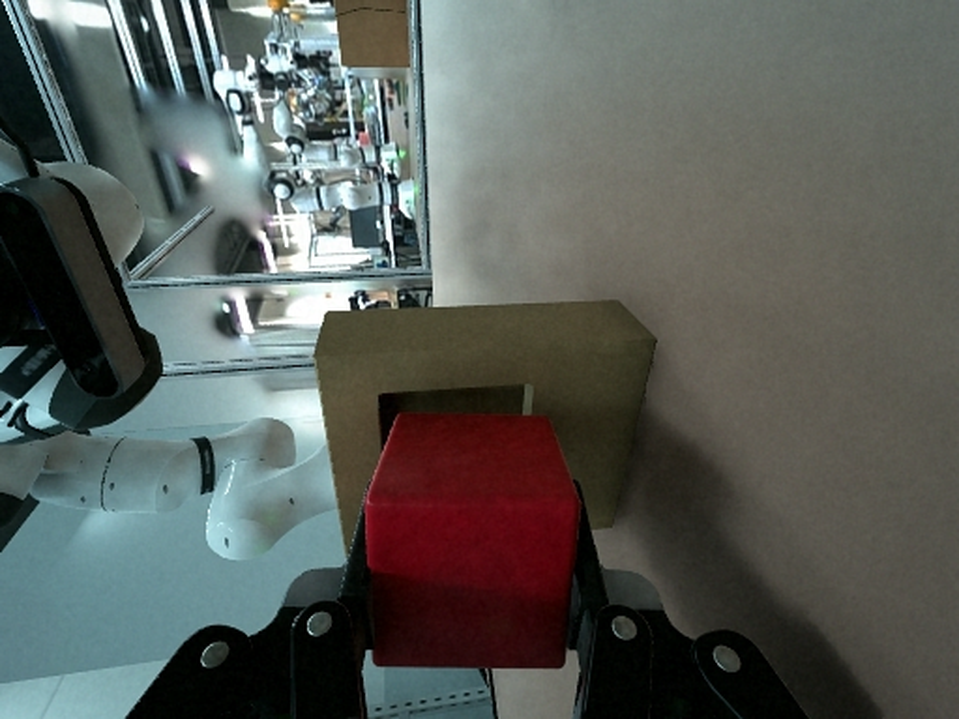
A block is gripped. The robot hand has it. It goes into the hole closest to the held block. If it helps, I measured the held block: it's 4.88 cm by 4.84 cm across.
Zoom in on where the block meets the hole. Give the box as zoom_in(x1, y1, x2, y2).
zoom_in(280, 330, 640, 690)
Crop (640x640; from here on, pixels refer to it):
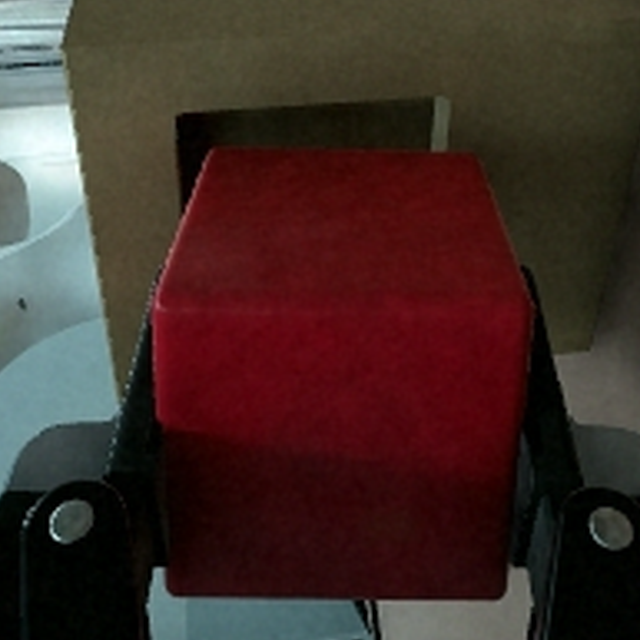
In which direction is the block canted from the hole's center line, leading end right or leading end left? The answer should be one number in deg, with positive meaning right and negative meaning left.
6
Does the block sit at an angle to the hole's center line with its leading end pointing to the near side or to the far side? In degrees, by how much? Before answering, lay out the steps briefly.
If it were straight, the block would be seen about 45° from end-on
It's seen about 30° from end-on
Its tail end leans 45 - 30 = 15° to the near side, so its leading end points to the far side
Answer: Far side, 15 deg
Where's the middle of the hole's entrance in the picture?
[313, 214]
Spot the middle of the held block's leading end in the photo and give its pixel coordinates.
[341, 266]
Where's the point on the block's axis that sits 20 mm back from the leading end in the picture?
[340, 330]
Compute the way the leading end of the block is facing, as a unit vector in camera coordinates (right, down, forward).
[-0.01, -0.29, 0.96]
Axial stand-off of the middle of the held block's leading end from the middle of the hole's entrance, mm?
12.9 mm
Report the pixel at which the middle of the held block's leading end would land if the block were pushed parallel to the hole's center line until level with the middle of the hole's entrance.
[331, 220]
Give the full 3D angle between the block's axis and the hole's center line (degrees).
16 deg
